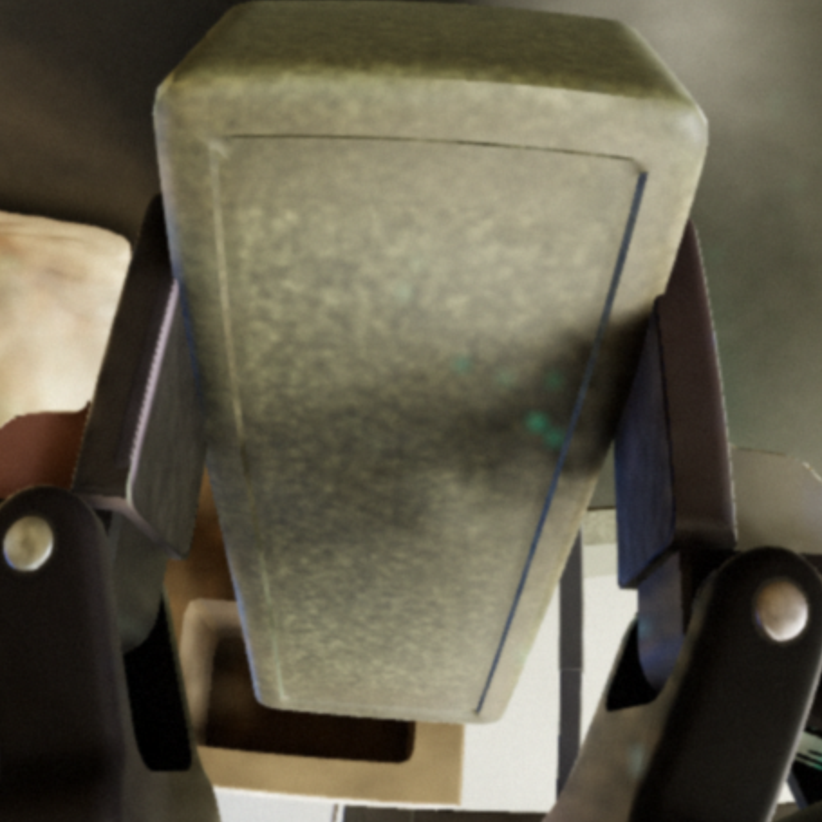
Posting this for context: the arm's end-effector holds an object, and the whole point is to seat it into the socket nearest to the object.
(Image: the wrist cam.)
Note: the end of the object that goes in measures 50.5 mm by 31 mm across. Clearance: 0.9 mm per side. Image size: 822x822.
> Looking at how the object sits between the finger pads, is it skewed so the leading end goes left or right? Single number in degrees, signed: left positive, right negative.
2
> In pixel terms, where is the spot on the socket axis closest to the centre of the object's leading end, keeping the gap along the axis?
[293, 676]
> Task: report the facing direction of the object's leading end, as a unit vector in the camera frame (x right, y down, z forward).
[0.02, 0.67, 0.74]
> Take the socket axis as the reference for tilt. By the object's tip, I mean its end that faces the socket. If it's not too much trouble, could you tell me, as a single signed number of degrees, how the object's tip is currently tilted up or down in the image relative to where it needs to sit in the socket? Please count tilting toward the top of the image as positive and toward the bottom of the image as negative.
-16°
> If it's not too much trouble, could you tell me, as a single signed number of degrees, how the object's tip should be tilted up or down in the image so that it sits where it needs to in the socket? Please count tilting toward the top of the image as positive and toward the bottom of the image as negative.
+16°
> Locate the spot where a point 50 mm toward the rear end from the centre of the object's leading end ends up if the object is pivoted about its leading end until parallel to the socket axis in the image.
[386, 584]
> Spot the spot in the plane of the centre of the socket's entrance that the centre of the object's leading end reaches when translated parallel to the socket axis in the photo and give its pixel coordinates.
[380, 659]
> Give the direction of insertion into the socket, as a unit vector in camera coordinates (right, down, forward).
[0.06, 0.45, 0.89]
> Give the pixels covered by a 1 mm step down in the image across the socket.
4.6
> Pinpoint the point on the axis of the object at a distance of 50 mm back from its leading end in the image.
[395, 505]
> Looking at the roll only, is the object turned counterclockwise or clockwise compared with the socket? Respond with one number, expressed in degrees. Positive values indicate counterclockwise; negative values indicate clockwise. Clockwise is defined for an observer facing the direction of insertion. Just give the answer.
-1
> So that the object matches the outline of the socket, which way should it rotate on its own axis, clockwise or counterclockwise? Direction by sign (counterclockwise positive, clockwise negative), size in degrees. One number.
1
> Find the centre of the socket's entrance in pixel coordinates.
[295, 679]
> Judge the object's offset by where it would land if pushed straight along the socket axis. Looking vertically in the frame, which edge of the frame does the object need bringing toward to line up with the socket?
The bottom edge
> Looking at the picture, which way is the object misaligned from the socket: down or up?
Up
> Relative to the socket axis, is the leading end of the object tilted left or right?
Left
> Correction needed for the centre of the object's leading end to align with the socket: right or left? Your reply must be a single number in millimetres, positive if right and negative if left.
-18.3
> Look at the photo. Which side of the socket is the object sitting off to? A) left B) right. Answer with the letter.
B
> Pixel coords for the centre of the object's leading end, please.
[381, 656]
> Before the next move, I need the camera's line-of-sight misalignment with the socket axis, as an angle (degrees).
12 degrees
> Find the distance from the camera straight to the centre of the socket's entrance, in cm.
16.4 cm
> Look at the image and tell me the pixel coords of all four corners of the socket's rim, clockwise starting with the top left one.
[186, 597], [422, 613], [413, 764], [166, 742]
